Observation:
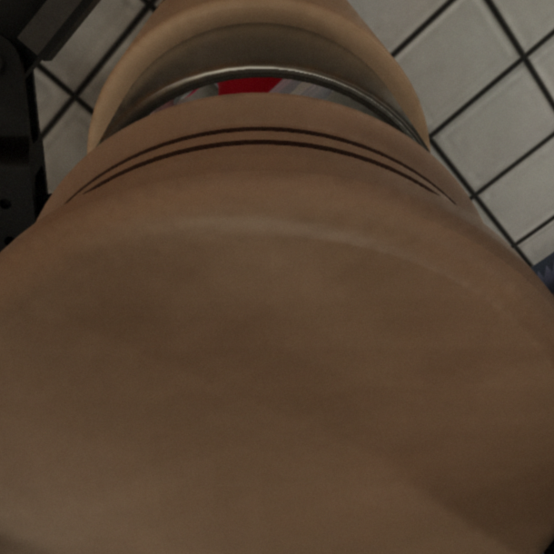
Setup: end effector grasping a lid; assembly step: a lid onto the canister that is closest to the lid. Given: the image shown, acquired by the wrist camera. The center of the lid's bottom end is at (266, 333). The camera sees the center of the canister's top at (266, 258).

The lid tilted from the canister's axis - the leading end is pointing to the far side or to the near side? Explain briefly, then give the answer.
If it were straight, the lid would be seen about 39° from end-on
It's seen about 34° from end-on
Its tail end leans 39 - 34 = 5° to the near side, so its leading end points to the far side
Answer: Far side
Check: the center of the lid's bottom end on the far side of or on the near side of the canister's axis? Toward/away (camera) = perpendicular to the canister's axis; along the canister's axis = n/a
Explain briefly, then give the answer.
Leading end at (266, 333), canister at (266, 258)
Gap along the axis ≈ 12.9 mm
Pushed straight on, it lands at (264, 282)
Its miss has a component of 24.0 px to the far side
Scale that way ≈ 5.4 px/mm
Offset = 24.0 / 5.4 = 4.4 mm
Answer: Far side
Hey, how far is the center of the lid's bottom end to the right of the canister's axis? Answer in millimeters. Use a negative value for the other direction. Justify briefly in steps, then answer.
Leading end at (266, 333), canister at (266, 258)
Gap along the axis ≈ 12.9 mm
Pushed straight on, it lands at (264, 282)
Its miss has a component of 3.6 px left
Scale that way ≈ 6.41 px/mm
Offset = 3.6 / 6.41 = 0.6 mm
Answer: -0.6
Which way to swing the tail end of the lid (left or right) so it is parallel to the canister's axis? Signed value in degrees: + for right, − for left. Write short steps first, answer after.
Leading end at (266, 333)
30 mm back along its center line: (268, 508)
If it were straight, that would be at (274, 524)
The difference has a component of 5.1 px left
At about 10.23 px/mm, that's 5.1 / 10.23 = 0.5 mm
Its tail end leans asin(0.5 / 30) = 1° that way, so its leading end points right
Answer: +1
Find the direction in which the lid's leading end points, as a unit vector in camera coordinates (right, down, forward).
[-0.06, -0.54, 0.84]
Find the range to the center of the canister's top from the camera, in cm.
8.8 cm
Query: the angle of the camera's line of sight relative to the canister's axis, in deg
32
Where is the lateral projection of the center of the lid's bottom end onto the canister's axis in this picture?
(269, 308)
